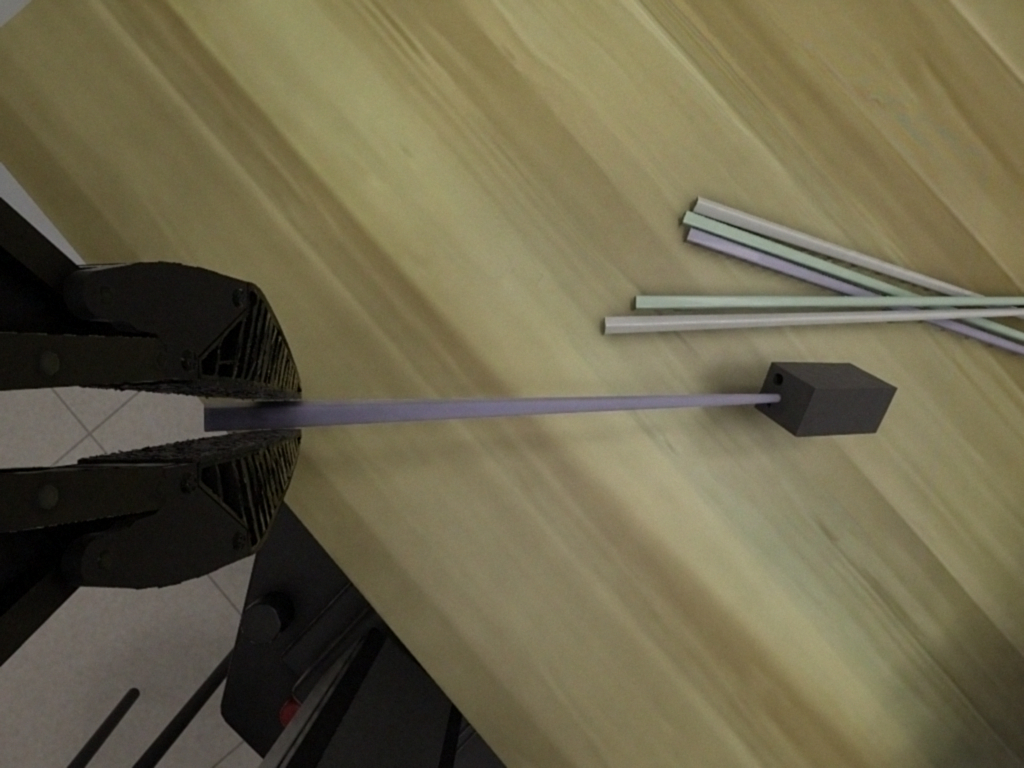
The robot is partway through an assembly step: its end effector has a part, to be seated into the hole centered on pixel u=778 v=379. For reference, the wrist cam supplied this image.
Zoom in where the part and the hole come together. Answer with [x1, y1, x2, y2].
[710, 350, 810, 450]
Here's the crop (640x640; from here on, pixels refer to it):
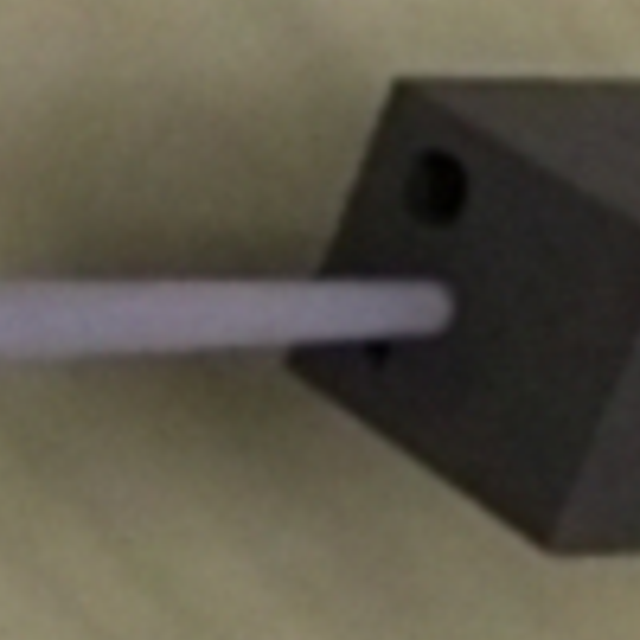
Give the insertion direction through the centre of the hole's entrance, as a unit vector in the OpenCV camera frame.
[0.92, 0.00, 0.39]
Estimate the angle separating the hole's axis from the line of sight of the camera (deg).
44
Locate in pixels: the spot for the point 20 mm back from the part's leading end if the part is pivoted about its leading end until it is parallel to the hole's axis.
(226, 310)
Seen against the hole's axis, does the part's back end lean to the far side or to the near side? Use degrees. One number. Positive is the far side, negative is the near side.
-3
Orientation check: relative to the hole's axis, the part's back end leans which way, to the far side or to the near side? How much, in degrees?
3 degrees to the near side
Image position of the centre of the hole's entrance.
(435, 189)
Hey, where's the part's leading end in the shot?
(434, 306)
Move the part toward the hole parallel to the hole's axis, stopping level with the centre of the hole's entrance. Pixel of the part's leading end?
(436, 306)
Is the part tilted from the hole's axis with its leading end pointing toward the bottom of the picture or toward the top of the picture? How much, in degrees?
1 degree up
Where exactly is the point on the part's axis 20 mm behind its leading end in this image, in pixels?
(237, 313)
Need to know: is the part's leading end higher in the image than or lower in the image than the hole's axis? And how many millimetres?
8.7 mm lower
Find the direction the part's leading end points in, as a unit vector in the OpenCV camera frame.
[0.90, -0.01, 0.44]
